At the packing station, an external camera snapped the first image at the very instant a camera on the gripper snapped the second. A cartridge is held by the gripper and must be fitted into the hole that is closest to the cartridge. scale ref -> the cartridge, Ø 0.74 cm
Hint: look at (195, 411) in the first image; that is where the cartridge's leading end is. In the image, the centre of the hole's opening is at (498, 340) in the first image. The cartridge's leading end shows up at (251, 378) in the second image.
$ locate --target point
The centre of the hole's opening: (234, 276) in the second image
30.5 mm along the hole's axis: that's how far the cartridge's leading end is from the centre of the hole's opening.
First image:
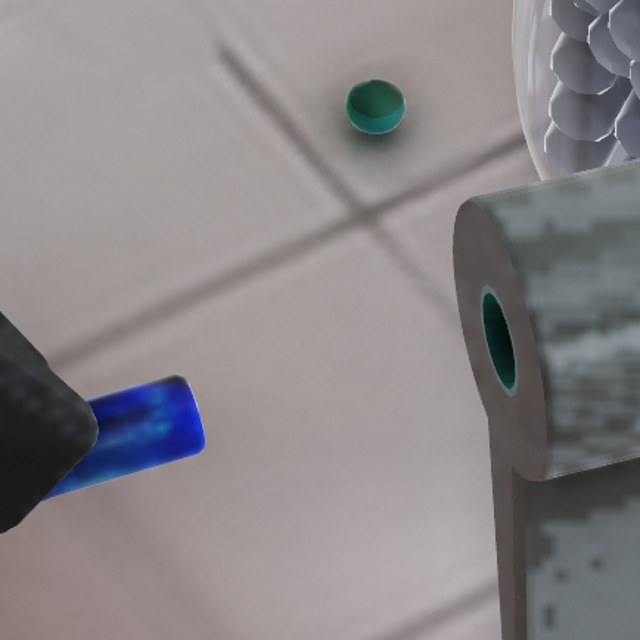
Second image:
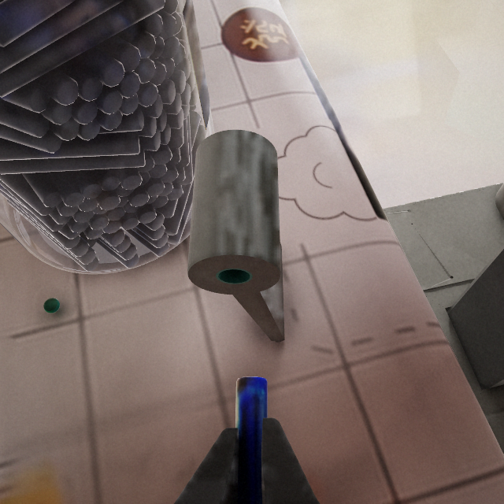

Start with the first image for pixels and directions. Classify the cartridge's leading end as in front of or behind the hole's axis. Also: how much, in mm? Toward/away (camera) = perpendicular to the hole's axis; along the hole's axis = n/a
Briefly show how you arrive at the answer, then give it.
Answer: The first image: leading end at (195, 411), hole at (498, 340)
The second image: leading end at (251, 378), hole at (234, 276)
Let g be the gap along the axis, d the offset away from the first image's camera, and s the offset downward in the first image
s ≈ -0.1 mm
In the first image it looks 27.5 mm out along the axis: 0.97 g + 0.24 d = 27.5
In the second image it looks 4.8 mm across the axis (right is positive): -0.55 d + 0.84 s = 4.8
Solving: g = 30.5 mm, d = -8.9 mm
Final answer: in front, 8.9 mm
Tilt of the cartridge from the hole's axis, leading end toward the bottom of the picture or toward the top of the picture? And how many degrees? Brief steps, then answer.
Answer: Leading end at (195, 411)
10 mm back along its center line: (87, 443)
If it were straight, that would be at (86, 436)
The difference has a component of 6.6 px toward the bottom of the picture
At about 11.39 px/mm, that's 6.6 / 11.39 = 0.6 mm
Its tail end leans asin(0.6 / 10) = 3° that way, so its leading end points toward the top of the picture
Final answer: up, 3°
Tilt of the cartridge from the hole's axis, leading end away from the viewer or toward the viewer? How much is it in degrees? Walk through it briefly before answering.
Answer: Leading end at (195, 411)
10 mm back along its center line: (87, 443)
If it were straight, that would be at (86, 436)
The difference has a component of 1.7 px away from the viewer
At about 1.94 px/mm, that's 1.7 / 1.94 = 0.9 mm
Its tail end leans asin(0.9 / 10) = 5° that way, so its leading end points toward the viewer
Final answer: toward, 5°
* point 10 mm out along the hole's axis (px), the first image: (394, 365)
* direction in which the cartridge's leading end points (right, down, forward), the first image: [0.94, -0.29, 0.16]
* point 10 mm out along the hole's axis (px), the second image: (233, 309)
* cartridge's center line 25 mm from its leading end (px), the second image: (251, 495)
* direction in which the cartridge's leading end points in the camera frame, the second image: [0.01, -0.92, 0.38]
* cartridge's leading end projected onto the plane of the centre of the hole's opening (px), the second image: (252, 264)
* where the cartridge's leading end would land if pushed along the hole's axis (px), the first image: (521, 333)
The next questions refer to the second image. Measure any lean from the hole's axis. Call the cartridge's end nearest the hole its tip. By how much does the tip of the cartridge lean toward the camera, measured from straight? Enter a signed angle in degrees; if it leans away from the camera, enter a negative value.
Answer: 6°
